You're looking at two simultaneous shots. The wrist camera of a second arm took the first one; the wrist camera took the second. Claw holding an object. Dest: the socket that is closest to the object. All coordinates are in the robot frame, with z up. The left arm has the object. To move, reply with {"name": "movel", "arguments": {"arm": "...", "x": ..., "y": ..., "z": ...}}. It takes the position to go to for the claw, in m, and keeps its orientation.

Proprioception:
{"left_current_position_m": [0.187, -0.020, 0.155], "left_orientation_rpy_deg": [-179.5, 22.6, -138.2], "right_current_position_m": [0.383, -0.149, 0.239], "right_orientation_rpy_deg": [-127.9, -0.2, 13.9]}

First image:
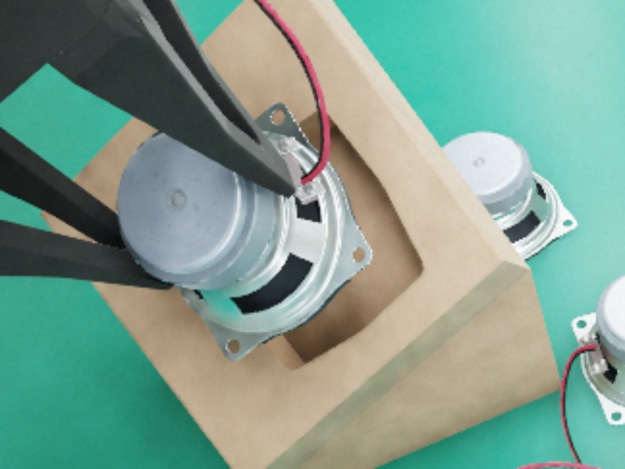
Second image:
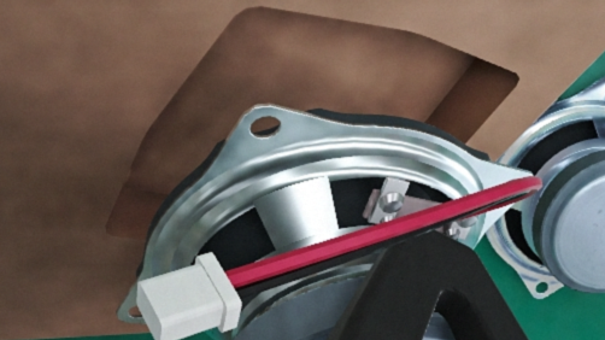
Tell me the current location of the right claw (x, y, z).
[0.383, -0.149, 0.239]
